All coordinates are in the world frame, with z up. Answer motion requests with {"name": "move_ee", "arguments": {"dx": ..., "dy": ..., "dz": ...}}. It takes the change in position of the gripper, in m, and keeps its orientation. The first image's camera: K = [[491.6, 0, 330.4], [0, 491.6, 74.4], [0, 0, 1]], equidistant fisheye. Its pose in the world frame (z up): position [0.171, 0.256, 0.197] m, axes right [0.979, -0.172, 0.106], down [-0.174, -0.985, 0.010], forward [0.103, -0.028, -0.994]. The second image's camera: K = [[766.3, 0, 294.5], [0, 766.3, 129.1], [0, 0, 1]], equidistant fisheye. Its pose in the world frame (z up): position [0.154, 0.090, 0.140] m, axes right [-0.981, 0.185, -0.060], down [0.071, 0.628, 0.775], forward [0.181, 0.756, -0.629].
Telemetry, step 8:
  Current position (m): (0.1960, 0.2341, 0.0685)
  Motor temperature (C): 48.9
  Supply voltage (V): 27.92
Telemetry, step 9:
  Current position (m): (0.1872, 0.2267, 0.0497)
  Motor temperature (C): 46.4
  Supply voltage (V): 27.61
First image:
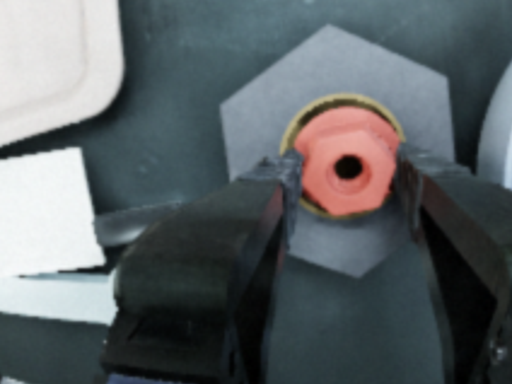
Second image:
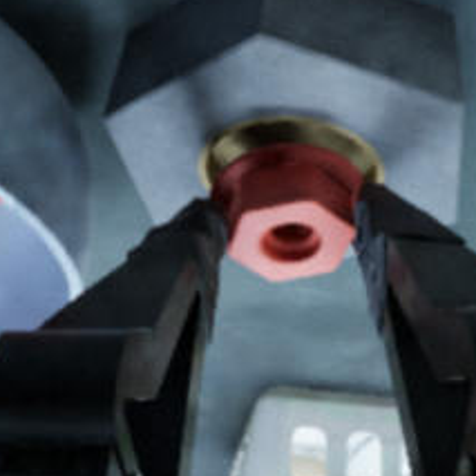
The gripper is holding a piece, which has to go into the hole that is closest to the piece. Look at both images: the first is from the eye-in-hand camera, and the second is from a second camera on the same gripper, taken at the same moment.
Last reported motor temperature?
46.4 C
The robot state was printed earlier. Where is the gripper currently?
(0.1872, 0.2267, 0.0497)
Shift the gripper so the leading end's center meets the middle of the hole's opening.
{"name": "move_ee", "arguments": {"dx": -0.0003, "dy": -0.0001, "dz": -0.0058}}
